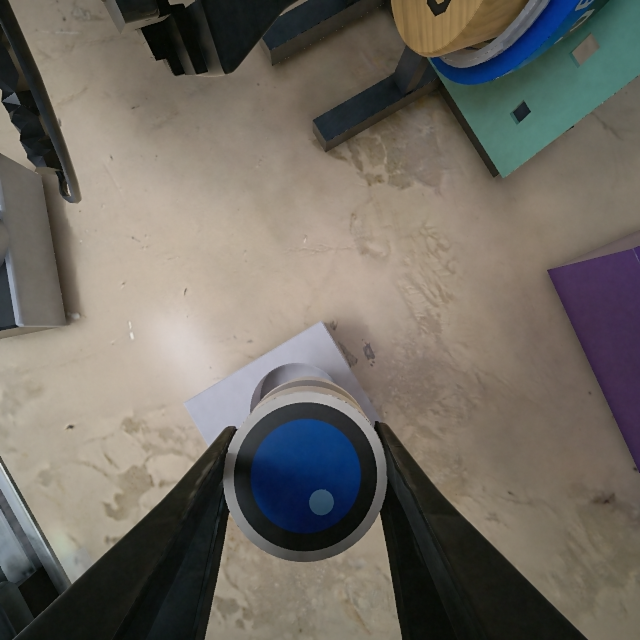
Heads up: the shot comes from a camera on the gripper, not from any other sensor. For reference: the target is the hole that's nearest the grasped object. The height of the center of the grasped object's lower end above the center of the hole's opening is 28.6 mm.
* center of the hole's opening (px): (296, 409)
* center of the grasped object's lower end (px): (309, 423)
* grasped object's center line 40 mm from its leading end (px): (306, 465)
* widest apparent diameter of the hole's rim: 95 px
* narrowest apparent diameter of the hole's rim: 93 px
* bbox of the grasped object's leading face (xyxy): [262, 376, 355, 472]
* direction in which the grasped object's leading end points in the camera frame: [-0.02, 0.07, 1.00]
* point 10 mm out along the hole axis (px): (295, 415)
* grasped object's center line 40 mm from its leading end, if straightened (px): (305, 469)
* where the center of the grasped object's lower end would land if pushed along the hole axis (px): (310, 405)
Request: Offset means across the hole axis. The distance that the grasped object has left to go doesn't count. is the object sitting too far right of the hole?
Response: yes
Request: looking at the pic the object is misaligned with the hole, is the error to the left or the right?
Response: to the right
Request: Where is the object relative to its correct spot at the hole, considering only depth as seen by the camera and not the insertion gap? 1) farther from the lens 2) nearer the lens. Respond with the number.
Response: 2
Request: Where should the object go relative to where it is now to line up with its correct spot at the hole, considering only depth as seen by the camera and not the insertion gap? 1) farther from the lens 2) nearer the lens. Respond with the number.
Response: 1
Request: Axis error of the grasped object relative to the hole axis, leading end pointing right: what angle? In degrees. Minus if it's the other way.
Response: -0.1
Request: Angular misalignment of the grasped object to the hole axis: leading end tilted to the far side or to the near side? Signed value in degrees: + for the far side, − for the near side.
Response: +2.0
